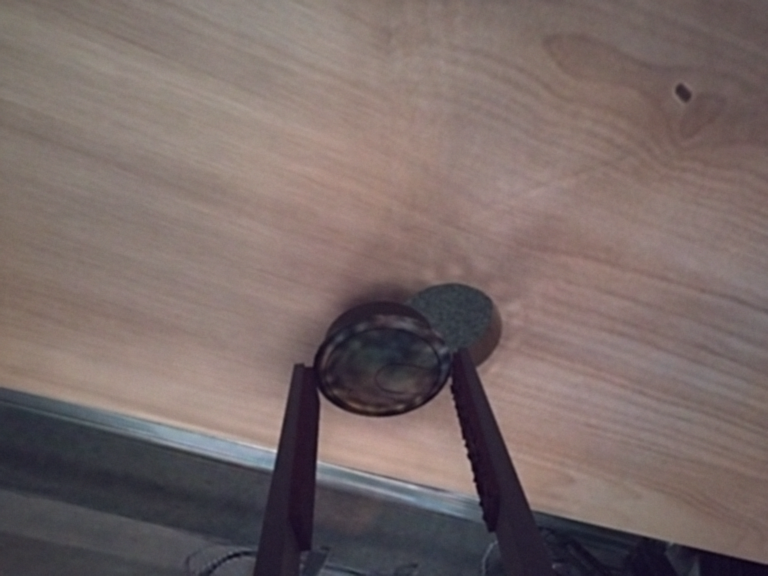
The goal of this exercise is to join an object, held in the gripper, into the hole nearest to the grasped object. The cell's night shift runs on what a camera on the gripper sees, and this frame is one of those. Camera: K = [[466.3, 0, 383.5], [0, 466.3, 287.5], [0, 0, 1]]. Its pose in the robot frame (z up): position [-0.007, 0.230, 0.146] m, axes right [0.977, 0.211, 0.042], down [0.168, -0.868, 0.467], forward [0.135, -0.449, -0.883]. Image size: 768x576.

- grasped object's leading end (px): [379, 346]
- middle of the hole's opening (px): [446, 333]
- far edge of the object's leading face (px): [388, 384]
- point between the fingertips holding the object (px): [383, 378]
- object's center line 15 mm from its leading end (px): [382, 374]
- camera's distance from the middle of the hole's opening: 18.9 cm
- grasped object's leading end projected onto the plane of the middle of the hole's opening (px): [379, 332]
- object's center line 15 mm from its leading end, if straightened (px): [381, 370]
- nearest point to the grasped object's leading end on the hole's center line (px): [450, 347]
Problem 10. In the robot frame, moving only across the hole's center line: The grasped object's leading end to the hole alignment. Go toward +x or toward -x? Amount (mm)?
+x, 27 mm
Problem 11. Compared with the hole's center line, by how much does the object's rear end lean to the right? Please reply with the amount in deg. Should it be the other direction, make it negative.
0
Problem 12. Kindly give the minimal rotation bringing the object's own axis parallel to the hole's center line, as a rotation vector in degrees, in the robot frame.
[-6, -2, 0]
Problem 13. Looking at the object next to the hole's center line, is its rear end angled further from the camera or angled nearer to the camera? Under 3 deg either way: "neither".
further
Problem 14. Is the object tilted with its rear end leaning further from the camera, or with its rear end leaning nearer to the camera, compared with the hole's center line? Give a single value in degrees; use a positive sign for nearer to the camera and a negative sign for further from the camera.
-6
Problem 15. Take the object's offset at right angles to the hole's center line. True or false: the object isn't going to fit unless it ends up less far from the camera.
False
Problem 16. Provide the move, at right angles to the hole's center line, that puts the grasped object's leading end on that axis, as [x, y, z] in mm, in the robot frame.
[26.6, 4.5, 0.0]
